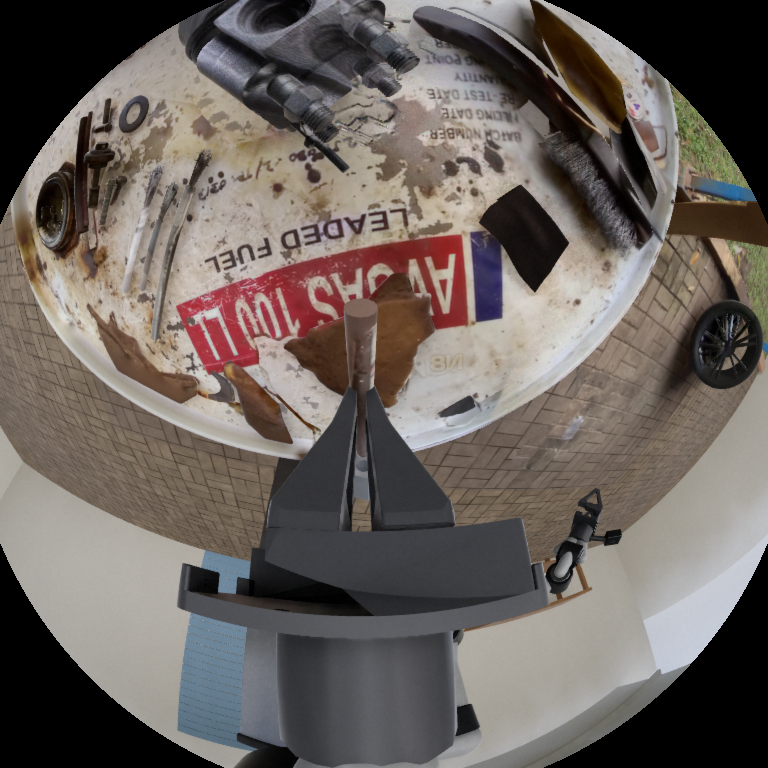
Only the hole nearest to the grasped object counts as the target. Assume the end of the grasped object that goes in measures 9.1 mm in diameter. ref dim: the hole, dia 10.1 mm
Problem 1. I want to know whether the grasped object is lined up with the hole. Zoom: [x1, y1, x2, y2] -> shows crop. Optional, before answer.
[310, 370, 410, 470]
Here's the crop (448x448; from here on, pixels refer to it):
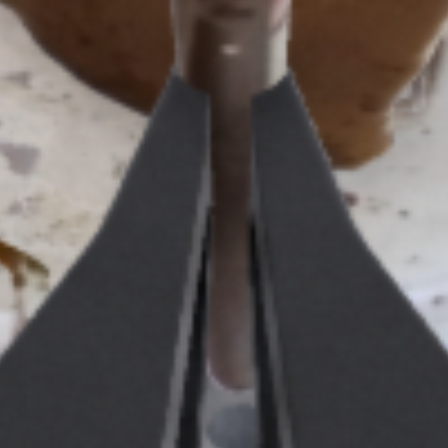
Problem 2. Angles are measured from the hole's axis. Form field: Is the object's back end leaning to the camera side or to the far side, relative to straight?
The back end leans 13.9° to the camera side.
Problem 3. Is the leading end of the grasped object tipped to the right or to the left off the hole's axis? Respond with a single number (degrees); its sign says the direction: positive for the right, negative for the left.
-0.2
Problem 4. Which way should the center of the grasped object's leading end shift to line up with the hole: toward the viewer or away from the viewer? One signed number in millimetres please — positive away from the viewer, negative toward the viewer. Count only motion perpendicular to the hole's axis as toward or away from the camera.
0
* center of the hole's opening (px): [240, 429]
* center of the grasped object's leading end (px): [237, 368]
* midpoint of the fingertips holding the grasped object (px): [231, 86]
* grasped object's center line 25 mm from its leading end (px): [235, 279]
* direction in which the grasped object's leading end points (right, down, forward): [-0.05, 0.65, 0.76]
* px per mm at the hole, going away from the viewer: 5.2
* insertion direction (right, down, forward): [-0.03, 0.81, 0.58]
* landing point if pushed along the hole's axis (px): [239, 428]
